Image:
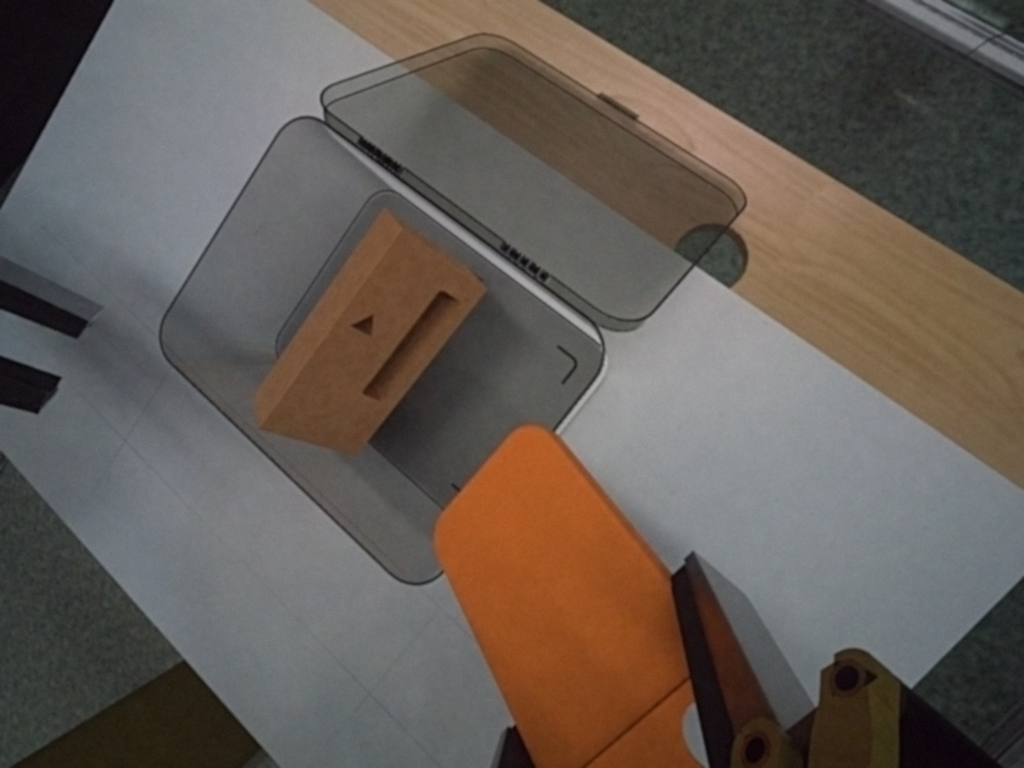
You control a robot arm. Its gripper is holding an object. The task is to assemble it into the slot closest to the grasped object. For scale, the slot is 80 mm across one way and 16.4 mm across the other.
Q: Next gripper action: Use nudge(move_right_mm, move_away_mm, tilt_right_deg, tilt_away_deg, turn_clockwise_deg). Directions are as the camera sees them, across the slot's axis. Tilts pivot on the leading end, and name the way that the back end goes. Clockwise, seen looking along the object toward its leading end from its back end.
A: nudge(-0.4, 0.0, -2, -4, 1)
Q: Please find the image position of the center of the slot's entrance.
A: (410, 348)
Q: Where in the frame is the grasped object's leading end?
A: (482, 474)
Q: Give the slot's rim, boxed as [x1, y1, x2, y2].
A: [360, 288, 461, 402]
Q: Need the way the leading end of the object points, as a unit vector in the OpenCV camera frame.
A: [-0.49, -0.60, 0.63]
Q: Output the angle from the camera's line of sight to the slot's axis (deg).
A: 36 deg
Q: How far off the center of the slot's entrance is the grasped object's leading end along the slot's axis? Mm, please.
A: 106.8 mm
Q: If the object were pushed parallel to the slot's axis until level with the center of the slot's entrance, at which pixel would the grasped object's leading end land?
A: (411, 348)
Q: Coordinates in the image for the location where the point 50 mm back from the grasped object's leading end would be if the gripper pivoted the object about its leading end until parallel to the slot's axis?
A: (536, 570)
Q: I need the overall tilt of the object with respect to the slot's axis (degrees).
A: 5 deg
